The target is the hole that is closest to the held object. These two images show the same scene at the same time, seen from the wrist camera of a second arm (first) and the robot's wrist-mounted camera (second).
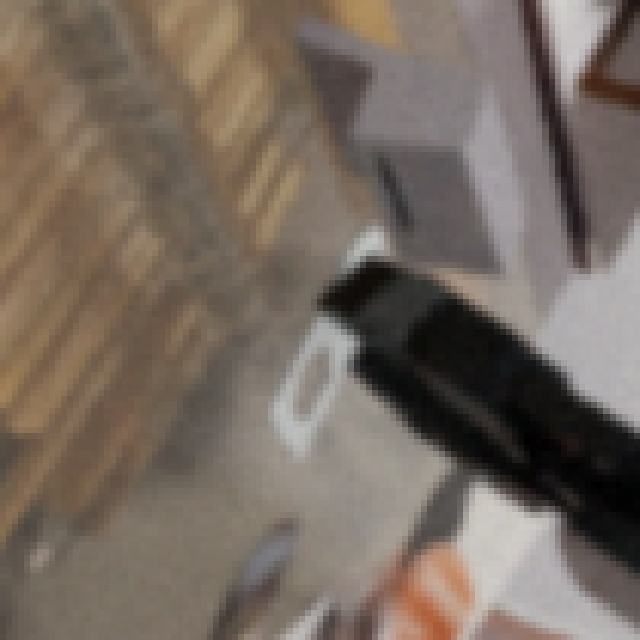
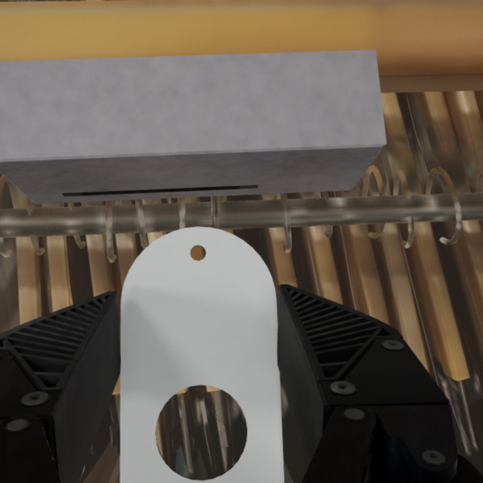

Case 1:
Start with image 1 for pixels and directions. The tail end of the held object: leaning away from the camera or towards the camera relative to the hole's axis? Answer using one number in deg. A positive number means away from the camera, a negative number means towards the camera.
0
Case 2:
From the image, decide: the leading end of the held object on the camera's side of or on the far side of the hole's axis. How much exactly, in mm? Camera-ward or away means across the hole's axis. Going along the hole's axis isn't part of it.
Far side, 12 mm
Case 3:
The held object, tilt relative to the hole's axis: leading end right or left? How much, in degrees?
Right, 3°
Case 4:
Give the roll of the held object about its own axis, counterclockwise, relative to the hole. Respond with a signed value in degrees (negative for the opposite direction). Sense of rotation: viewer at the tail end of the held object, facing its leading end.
0
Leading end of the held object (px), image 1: [381, 234]
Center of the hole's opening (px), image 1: [394, 194]
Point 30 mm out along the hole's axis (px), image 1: [367, 264]
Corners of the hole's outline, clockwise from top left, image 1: [378, 162], [386, 163], [410, 225], [403, 224]
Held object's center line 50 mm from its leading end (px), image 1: [327, 348]
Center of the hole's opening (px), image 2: [161, 190]
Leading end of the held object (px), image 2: [197, 226]
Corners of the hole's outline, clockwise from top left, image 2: [80, 192], [240, 186], [239, 188], [82, 195]
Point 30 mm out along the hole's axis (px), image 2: [163, 281]
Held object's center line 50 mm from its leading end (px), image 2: [200, 383]
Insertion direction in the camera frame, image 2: [-0.06, -0.98, 0.21]
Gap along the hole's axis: 12 mm
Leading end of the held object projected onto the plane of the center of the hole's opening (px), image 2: [196, 191]
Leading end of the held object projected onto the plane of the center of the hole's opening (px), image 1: [392, 206]
